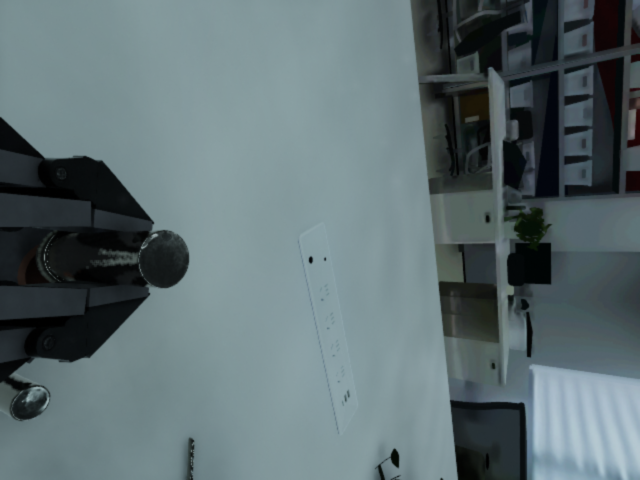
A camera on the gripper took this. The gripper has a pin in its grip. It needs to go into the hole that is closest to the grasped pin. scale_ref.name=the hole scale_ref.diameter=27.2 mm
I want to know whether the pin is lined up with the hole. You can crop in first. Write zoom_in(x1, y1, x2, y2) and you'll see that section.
zoom_in(0, 90, 270, 360)
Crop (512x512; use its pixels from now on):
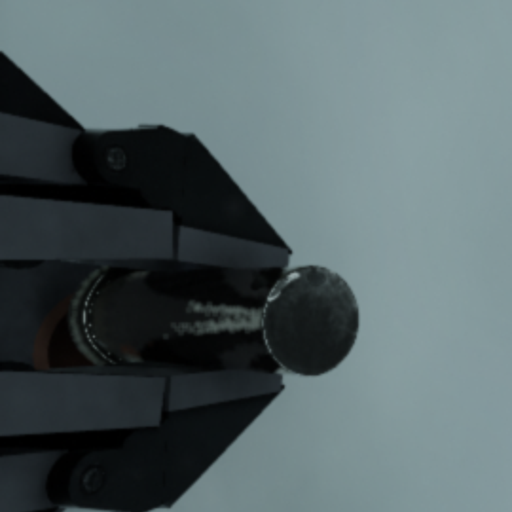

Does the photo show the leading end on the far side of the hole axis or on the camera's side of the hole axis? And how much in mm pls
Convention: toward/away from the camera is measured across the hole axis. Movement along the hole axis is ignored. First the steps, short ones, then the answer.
Leading end at (133,315), hole at (116,349)
Gap along the axis ≈ 15.5 mm
Pushed straight in, it lands at (101,314)
Its miss has a component of 19.6 px towards the camera
Scale that way ≈ 4.75 px/mm
Offset = 19.6 / 4.75 = 4.1 mm
So: Camera's side, 4.1 mm

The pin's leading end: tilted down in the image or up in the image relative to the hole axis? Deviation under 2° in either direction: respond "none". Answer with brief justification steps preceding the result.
Leading end at (133,315)
50 mm back along its center line: (265,319)
If it were straight, that would be at (263,319)
The difference has a component of 0.4 px down in the image
At about 5.33 px/mm, that's 0.4 / 5.33 = 0.1 mm
Its rear end leans asin(0.1 / 50) = 0° that way
So: none

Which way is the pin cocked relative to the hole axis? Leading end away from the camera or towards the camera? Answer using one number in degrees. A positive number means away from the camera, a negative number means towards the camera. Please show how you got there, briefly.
Leading end at (133,315)
50 mm back along its center line: (265,319)
If it were straight, that would be at (263,319)
The difference has a component of 2.4 px away from the camera
At about 5.04 px/mm, that's 2.4 / 5.04 = 0.5 mm
Its rear end leans asin(0.5 / 50) = 1° that way, so its leading end points towards the camera
So: -1
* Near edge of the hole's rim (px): (48,346)
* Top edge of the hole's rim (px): (123,293)
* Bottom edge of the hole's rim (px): (109,406)
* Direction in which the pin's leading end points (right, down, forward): [-0.86, 0.01, 0.51]
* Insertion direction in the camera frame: [-0.85, 0.01, 0.52]
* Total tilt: 1°
